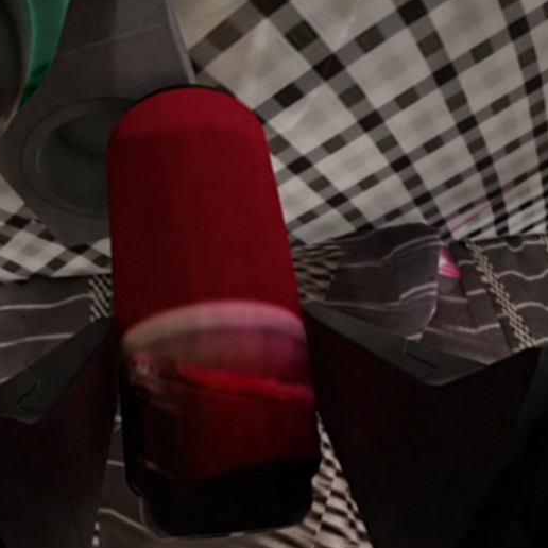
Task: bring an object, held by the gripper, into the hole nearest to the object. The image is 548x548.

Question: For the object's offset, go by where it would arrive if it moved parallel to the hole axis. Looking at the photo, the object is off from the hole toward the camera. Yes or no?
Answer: Yes
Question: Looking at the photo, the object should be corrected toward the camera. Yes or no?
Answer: No
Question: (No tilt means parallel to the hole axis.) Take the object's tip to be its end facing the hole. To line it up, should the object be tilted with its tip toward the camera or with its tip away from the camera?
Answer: Tilt it 6° with its tip toward the camera.
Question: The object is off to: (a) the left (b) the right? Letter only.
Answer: b
